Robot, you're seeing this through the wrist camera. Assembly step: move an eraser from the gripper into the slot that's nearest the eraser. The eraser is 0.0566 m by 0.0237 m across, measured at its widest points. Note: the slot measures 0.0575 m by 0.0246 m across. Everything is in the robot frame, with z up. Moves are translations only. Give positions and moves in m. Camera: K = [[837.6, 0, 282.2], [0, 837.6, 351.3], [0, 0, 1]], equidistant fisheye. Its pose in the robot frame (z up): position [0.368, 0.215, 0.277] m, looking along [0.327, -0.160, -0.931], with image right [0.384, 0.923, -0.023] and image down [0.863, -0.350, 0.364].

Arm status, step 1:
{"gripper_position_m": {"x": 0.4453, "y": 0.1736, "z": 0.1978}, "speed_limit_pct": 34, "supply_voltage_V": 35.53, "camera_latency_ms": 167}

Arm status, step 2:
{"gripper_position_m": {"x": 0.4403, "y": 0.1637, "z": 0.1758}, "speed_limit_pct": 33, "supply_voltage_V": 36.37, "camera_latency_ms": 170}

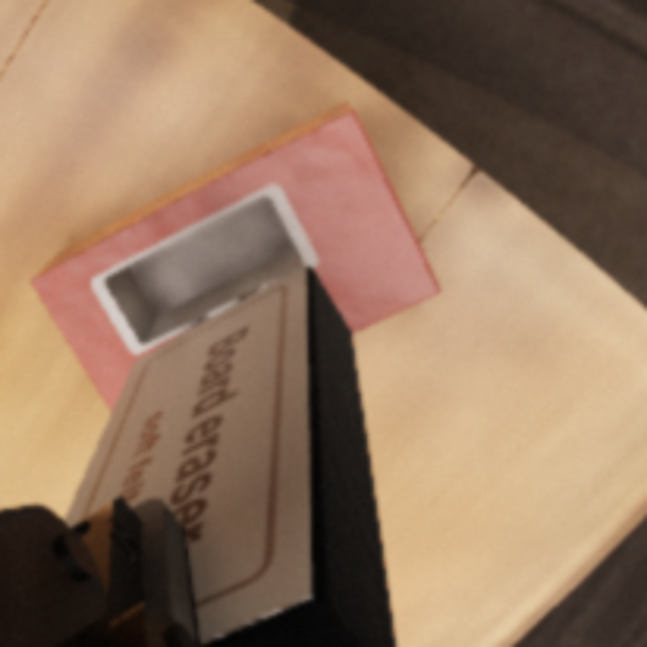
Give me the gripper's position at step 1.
{"x": 0.4453, "y": 0.1736, "z": 0.1978}
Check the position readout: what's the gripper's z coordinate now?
0.1758 m
